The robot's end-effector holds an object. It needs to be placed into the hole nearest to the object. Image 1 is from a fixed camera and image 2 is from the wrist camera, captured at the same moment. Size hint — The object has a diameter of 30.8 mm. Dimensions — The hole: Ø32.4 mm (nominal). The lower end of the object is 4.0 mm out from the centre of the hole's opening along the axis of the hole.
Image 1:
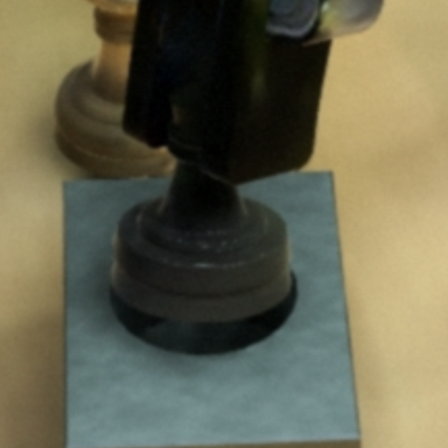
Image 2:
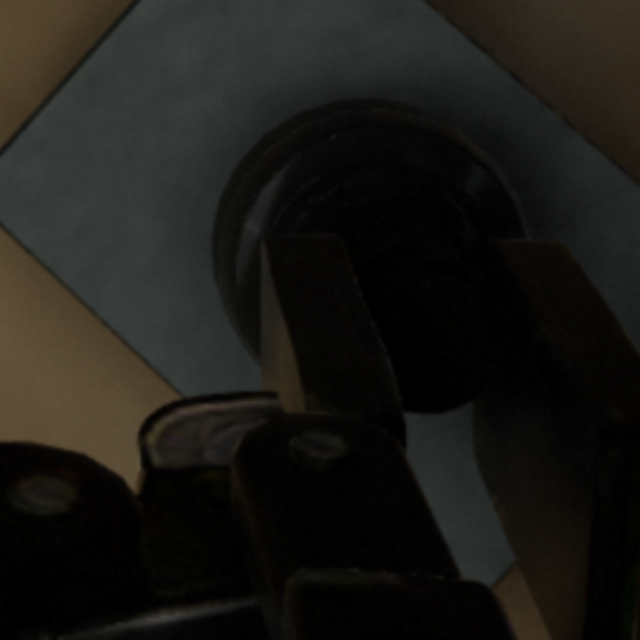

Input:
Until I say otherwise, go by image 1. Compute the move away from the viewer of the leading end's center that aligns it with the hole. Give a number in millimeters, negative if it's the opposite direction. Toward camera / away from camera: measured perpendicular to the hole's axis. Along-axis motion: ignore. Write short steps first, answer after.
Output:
Leading end at (201, 279), hole at (203, 290)
Gap along the axis ≈ 4.0 mm
Pushed straight in, it lands at (201, 296)
Its miss has a component of 6.3 px toward the viewer
Scale that way ≈ 3.9 px/mm
Offset = 6.3 / 3.9 = 1.6 mm
Final answer: 1.6
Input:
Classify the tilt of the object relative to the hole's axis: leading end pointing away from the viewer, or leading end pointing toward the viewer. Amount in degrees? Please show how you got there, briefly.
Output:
If it were straight, the object would be seen about 48° from end-on
It's seen about 62° from end-on
Its back end leans 62 - 48 = 14° away from the viewer, so its leading end points toward the viewer
Final answer: 14° toward
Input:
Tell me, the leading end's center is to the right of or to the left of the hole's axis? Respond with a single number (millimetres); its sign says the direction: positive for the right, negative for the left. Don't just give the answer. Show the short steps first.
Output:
Leading end at (201, 279), hole at (203, 290)
Gap along the axis ≈ 4.0 mm
Pushed straight in, it lands at (201, 296)
Its miss has a component of 1.9 px to the left
Scale that way ≈ 5.8 px/mm
Offset = 1.9 / 5.8 = 0.3 mm
Final answer: -0.3
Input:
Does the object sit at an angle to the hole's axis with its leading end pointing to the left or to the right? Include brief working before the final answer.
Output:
Leading end at (201, 279)
30 mm back along its center line: (204, 122)
If it were straight, that would be at (197, 146)
The difference has a component of 7.4 px to the right
At about 6.0 px/mm, that's 7.4 / 6.0 = 1.2 mm
Its back end leans asin(1.2 / 30) = 2° that way, so its leading end points to the left
Final answer: Left
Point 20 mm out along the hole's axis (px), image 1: (201, 203)
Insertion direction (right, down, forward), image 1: [0.02, 0.77, 0.64]
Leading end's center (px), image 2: (362, 247)
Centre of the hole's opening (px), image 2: (372, 258)
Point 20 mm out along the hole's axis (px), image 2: (374, 267)
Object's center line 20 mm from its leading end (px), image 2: (398, 298)
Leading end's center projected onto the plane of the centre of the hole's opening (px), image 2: (362, 245)
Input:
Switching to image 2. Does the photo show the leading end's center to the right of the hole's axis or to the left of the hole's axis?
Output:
Left
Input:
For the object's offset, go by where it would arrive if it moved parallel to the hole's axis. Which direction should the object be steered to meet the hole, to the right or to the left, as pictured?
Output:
It should be steered to the right.
